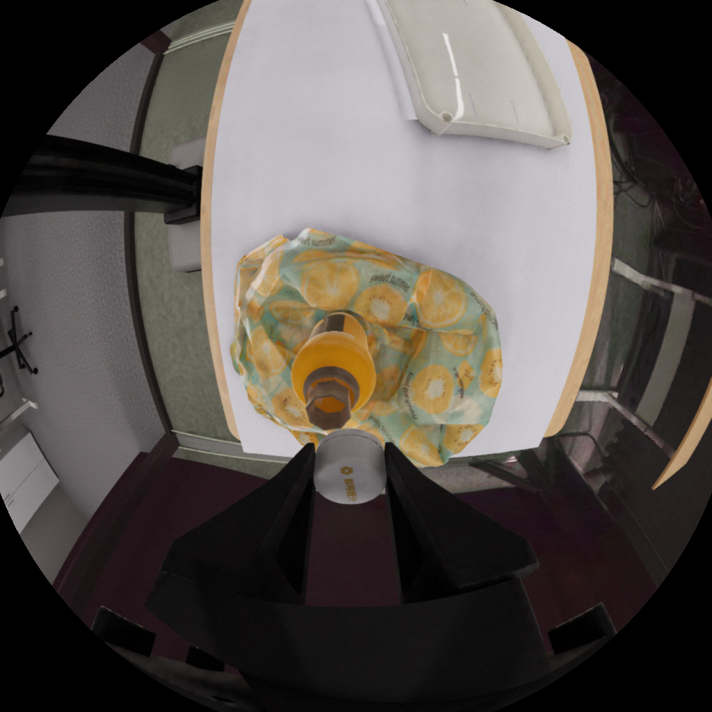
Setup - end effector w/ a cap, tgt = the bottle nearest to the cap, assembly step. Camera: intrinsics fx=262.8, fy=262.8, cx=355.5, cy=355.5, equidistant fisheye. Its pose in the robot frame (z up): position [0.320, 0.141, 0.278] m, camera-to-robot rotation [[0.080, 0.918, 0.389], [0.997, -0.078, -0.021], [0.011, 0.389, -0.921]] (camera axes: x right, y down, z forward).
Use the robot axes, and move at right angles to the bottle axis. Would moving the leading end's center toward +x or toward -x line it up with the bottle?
-x

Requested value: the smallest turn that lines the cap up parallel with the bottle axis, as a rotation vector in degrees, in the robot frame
[0, -1, 0]

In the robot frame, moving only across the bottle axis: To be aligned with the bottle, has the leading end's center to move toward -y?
yes

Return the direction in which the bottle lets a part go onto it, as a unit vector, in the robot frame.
[0.00, 0.00, -1.00]

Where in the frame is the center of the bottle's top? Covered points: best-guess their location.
(328, 413)

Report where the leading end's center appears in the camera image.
(350, 453)

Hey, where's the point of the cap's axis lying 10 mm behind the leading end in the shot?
(350, 469)

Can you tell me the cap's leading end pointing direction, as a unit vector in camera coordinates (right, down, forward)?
[-0.01, -0.40, 0.92]

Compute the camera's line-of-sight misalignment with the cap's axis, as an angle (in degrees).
45

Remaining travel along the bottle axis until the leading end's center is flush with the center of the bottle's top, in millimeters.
32.1 mm

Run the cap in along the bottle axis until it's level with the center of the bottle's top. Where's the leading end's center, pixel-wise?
(350, 413)

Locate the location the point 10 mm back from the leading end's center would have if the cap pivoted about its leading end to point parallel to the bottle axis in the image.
(350, 469)

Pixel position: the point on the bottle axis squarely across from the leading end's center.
(323, 452)
